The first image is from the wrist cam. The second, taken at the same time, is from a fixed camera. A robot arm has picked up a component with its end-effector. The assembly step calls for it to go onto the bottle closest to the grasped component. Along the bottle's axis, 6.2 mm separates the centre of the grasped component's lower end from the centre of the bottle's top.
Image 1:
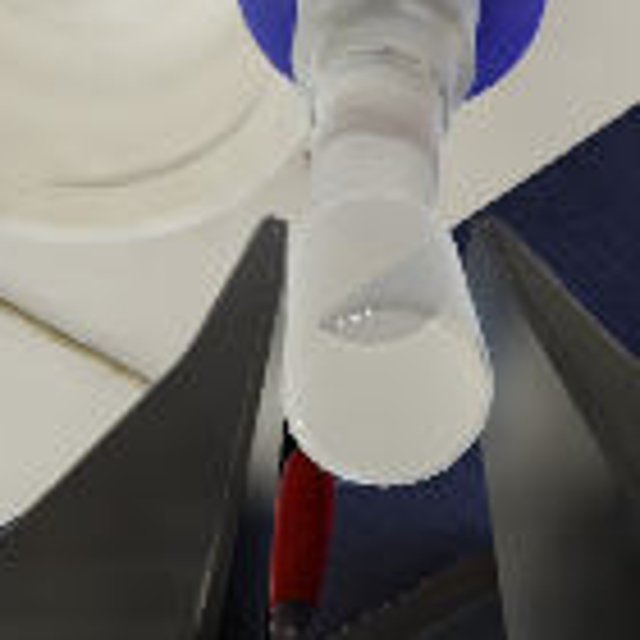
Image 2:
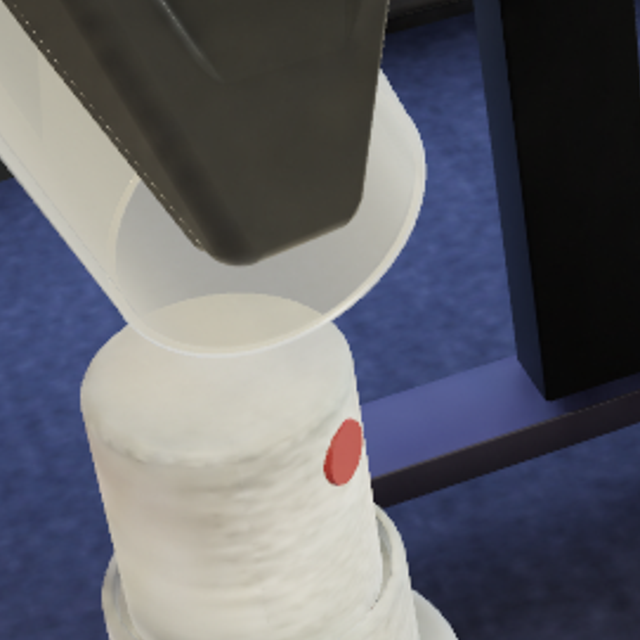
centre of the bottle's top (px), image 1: [372, 190]
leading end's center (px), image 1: [373, 271]
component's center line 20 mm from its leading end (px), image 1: [381, 338]
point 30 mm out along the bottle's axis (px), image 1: [358, 366]
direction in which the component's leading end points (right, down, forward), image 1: [-0.08, -0.32, 0.94]
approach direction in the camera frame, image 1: [0.02, -0.65, 0.76]
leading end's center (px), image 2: [263, 212]
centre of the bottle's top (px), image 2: [214, 367]
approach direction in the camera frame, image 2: [0.11, 0.79, 0.61]
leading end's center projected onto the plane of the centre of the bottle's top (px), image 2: [277, 291]
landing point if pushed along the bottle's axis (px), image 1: [375, 239]

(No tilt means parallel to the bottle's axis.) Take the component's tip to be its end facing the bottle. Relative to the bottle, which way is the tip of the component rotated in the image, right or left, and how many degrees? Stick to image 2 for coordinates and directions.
Right, 17 degrees

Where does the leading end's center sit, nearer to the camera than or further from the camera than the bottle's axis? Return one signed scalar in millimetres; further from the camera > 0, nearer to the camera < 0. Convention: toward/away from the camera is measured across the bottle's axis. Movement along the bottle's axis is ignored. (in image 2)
7.0

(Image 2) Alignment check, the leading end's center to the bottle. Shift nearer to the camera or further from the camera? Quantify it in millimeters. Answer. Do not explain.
7.0 mm nearer

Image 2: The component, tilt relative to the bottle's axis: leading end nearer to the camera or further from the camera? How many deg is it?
14° further

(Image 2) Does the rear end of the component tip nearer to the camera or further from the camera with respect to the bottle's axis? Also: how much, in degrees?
14° nearer
